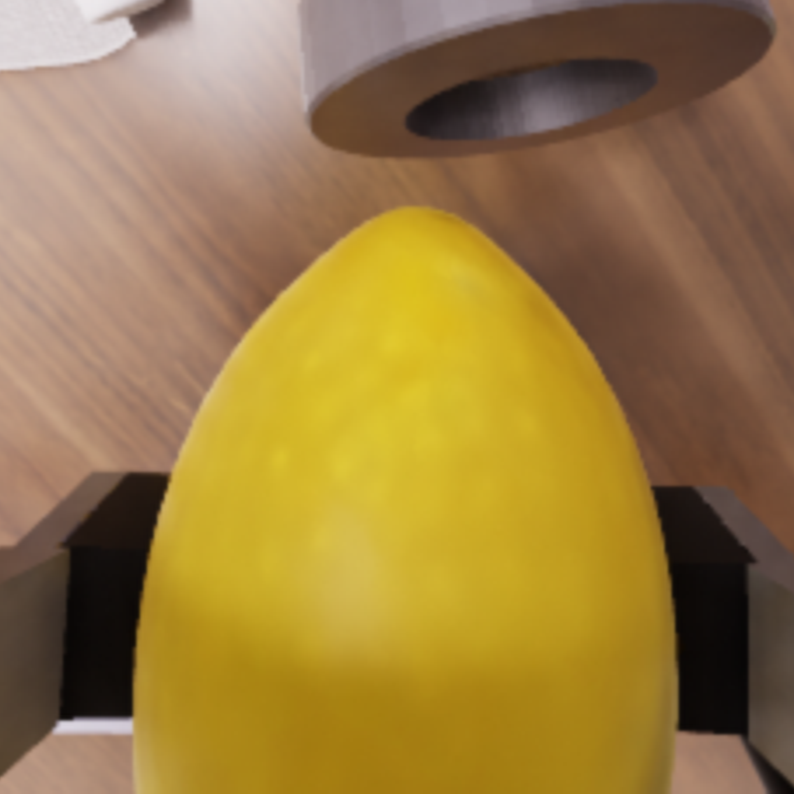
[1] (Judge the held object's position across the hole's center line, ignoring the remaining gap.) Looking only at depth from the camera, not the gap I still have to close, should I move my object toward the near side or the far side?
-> Toward the far side.
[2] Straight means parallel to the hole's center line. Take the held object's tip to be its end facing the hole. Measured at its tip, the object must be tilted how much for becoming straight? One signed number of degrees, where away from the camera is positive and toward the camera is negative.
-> +11°
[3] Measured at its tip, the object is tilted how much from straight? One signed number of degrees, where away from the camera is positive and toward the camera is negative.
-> -11°
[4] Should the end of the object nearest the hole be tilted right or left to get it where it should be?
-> left
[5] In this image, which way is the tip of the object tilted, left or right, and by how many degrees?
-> Right, 10 degrees
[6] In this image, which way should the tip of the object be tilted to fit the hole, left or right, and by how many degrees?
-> Left, 10 degrees
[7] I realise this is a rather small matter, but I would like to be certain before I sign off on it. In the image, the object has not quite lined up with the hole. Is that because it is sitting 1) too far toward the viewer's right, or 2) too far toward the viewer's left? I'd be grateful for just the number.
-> 2
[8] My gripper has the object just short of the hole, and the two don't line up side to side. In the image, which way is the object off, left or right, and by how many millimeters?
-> Left, 16.4 mm
